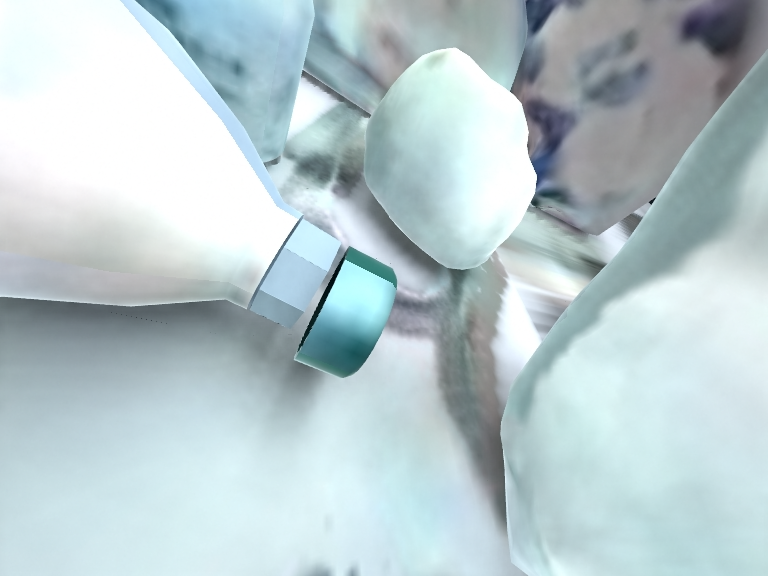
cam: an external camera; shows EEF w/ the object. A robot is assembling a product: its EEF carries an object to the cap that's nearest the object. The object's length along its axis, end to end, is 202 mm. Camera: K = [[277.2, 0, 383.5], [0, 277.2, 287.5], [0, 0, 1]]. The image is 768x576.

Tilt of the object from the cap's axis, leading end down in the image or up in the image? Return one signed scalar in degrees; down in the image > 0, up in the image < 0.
3
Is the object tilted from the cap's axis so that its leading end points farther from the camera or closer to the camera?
farther
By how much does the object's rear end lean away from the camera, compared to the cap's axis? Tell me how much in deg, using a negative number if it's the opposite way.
-6
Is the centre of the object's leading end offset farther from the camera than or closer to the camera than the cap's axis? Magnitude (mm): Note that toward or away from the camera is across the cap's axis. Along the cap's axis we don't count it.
Unclear from this view: probably between 5 mm closer and 18 mm farther. A closer look or another angle would help.
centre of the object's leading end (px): x=315, y=282
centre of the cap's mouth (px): x=322, y=300
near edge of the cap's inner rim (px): x=324, y=303
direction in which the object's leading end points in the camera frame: [0.82, 0.48, 0.31]
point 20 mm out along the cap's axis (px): x=251, y=268
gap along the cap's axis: 4 mm
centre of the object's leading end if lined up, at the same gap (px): x=309, y=295
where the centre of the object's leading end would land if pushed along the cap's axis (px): x=327, y=288
